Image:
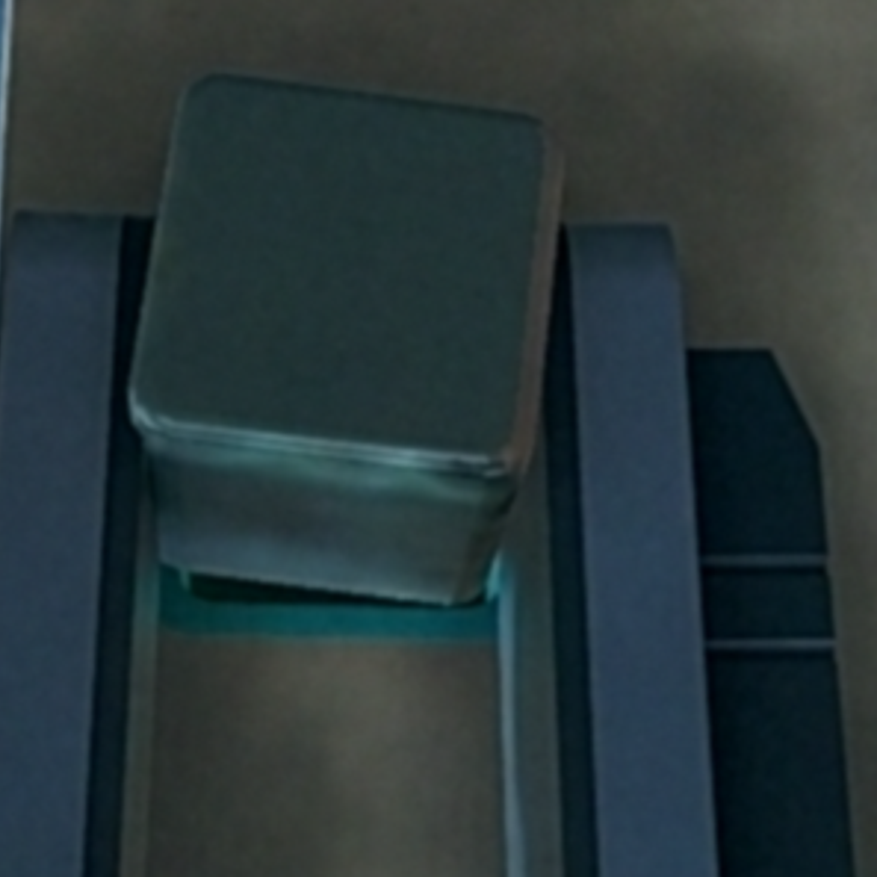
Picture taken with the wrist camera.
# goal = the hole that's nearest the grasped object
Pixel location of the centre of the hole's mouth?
[344, 446]

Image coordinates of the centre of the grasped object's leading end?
[336, 430]

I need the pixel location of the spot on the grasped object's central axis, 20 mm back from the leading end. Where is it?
[350, 288]

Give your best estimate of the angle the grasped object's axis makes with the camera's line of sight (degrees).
19°

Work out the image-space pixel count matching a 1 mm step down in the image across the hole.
16.4

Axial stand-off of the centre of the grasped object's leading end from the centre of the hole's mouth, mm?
Can't tell exactly from nearly end-on: roughly 6 to 21 mm. A side view would settle it.

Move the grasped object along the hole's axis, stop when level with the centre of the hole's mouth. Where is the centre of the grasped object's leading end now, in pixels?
[332, 482]

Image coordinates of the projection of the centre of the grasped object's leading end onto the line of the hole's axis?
[350, 391]

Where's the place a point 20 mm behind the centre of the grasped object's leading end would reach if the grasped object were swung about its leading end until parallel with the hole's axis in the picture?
[344, 339]

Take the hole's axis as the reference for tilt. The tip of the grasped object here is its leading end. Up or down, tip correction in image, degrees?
Up 7°

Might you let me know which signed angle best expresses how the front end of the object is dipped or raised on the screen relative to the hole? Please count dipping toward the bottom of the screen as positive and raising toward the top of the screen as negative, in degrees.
+7°

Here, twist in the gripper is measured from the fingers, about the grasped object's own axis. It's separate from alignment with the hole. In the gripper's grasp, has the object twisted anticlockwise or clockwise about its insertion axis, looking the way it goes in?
Clockwise

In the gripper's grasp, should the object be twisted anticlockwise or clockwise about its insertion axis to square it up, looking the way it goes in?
Anticlockwise

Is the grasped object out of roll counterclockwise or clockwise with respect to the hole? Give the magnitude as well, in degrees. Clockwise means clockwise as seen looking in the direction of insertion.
clockwise, 6°

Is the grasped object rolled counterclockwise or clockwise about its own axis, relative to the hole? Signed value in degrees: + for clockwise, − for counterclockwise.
6

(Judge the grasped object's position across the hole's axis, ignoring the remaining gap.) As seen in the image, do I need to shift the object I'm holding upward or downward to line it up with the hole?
upward

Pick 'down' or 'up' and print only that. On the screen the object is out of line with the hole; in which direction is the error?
down

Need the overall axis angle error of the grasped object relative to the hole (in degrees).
7°
